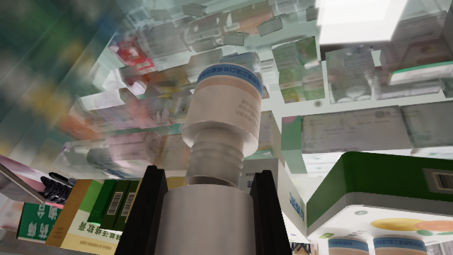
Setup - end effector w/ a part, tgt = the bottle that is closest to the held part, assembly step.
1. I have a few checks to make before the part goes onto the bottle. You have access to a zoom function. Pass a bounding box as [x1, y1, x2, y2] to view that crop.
[130, 95, 290, 255]
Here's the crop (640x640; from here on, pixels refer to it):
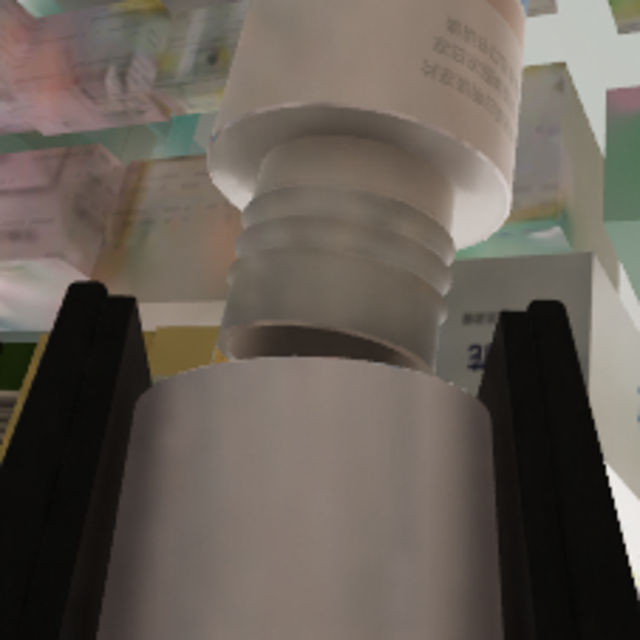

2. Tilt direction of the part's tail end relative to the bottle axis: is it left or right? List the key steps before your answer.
Leading end at (314, 422)
20 mm back along its center line: (304, 617)
If it were straight, that would be at (278, 616)
The difference has a component of 25.4 px right
At about 9.73 px/mm, that's 25.4 / 9.73 = 2.6 mm
Its tail end leans asin(2.6 / 20) = 7° that way, so its leading end points left
Final answer: Right

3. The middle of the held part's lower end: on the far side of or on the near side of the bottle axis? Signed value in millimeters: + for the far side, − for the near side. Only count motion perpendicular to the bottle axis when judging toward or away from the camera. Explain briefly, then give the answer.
Leading end at (314, 422), bottle at (324, 363)
Gap along the axis ≈ 7.0 mm
Pushed straight on, it lands at (325, 363)
Its miss has a component of 0.3 px to the far side
Scale that way ≈ 2.65 px/mm
Offset = 0.3 / 2.65 = 0.1 mm
Final answer: +0.1

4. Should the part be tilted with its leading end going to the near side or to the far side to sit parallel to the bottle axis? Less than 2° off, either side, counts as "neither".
Near side

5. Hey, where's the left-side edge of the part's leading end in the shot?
(135, 413)

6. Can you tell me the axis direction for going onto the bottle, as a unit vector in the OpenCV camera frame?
[0.15, -0.83, 0.53]

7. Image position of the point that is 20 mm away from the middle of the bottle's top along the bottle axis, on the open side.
(291, 543)

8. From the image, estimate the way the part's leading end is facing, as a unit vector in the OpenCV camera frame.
[0.01, -0.82, 0.58]

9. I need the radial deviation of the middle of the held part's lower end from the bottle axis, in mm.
0.1

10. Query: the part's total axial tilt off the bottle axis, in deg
8
